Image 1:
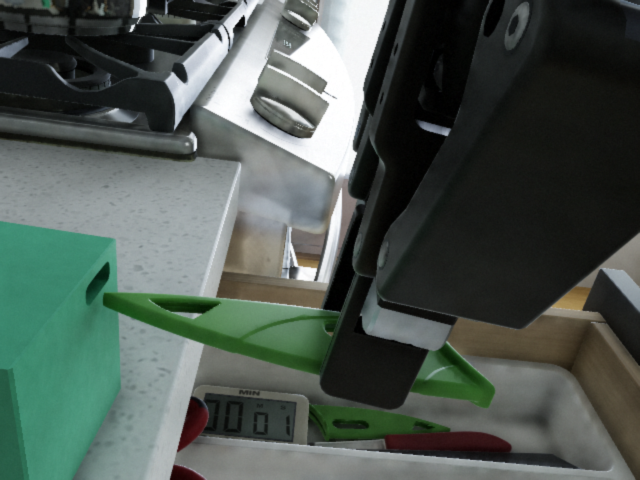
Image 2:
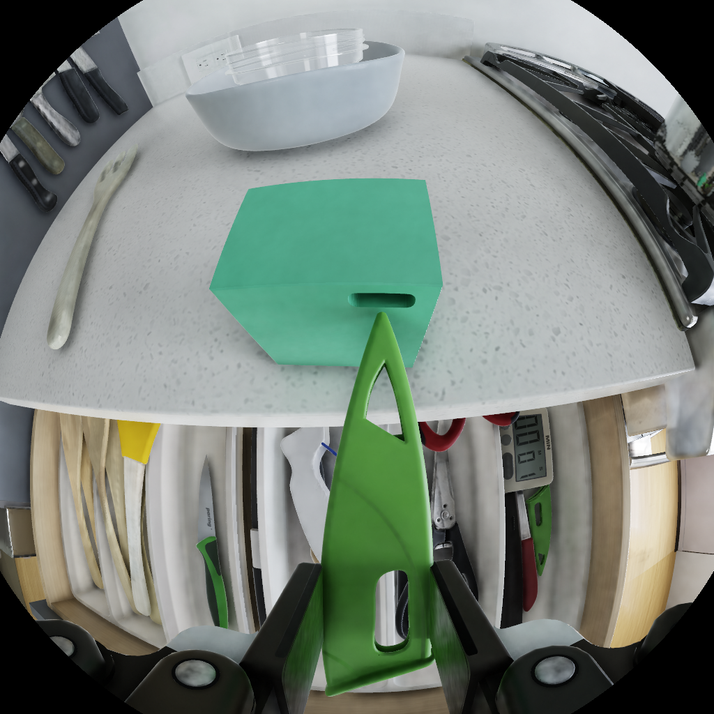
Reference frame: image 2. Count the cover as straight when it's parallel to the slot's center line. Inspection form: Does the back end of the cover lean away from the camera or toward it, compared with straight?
The back end leans 3° away from the camera.
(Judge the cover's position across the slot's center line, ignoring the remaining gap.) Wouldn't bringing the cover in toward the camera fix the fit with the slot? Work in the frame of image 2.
Yes
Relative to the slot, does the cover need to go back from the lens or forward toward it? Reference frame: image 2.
Forward toward the lens, 5.0 mm.
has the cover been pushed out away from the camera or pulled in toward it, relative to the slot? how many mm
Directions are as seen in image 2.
pushed out away from the camera, 5.0 mm
